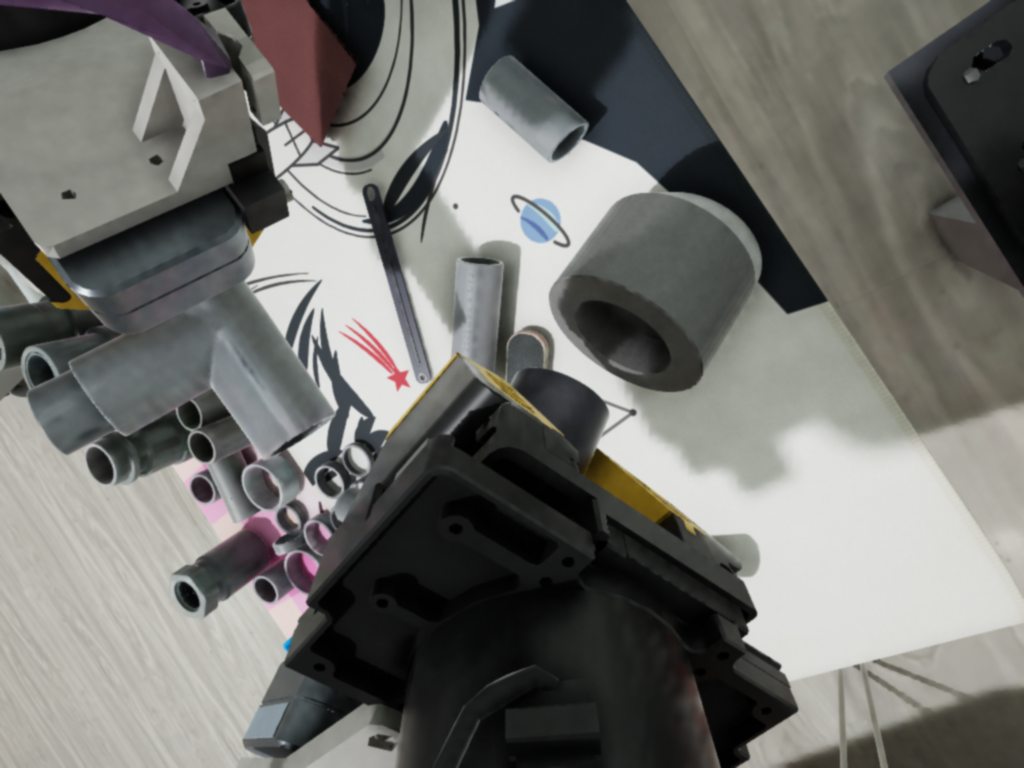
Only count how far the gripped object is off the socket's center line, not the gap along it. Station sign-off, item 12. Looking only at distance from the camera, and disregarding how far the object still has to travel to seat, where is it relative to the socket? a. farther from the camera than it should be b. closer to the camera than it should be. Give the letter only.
b

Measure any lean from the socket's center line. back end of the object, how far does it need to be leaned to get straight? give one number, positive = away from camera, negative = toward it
+5°

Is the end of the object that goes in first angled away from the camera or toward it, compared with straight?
away

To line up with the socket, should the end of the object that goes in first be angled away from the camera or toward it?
toward

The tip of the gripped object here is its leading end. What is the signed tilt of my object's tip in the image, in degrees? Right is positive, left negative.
-8°

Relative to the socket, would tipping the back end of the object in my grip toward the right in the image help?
No

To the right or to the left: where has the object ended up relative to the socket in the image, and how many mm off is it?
To the left, 5.6 mm

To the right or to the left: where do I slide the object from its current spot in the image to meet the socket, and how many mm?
To the right, 5.6 mm
